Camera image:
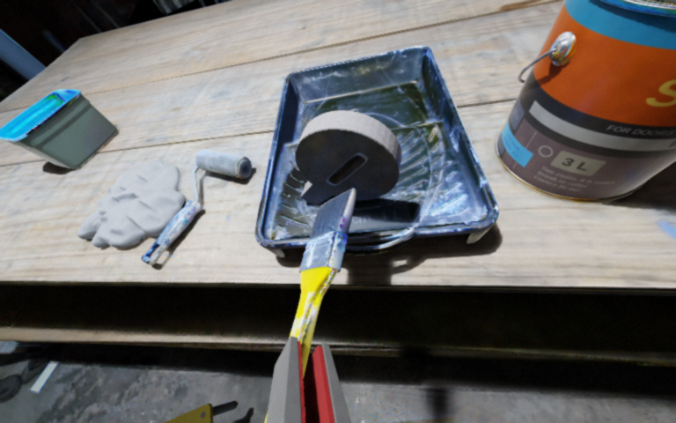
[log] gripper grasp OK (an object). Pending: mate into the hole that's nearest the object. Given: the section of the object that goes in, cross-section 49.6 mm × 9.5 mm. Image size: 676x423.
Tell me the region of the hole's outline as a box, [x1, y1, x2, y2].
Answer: [328, 155, 365, 184]
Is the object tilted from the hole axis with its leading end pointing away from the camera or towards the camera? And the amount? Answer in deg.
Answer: 1° away
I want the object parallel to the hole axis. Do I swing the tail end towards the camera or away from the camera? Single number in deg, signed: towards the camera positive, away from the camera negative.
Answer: -1
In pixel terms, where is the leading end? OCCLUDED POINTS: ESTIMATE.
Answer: [337, 198]
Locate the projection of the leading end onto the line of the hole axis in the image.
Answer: [338, 193]
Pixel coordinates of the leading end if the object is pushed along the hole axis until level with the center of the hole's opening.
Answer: [343, 176]
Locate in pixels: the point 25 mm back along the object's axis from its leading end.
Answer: [330, 222]
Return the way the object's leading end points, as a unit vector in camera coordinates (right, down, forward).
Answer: [0.21, -0.85, 0.49]
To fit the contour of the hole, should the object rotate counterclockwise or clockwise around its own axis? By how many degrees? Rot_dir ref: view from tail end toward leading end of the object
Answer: 7° counterclockwise
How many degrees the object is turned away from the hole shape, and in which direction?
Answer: 7° clockwise
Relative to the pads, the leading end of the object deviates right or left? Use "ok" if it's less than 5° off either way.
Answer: ok
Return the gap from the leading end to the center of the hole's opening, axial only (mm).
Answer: 24.1
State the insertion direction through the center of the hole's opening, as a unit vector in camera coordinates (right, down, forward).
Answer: [0.24, -0.85, 0.47]
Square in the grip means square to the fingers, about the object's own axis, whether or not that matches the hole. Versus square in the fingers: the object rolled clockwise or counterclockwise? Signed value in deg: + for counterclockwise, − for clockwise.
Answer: -11
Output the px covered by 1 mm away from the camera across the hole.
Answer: 0.7
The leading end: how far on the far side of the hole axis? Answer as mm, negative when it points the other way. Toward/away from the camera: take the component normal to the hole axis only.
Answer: +8.6
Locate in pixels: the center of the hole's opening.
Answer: [345, 171]
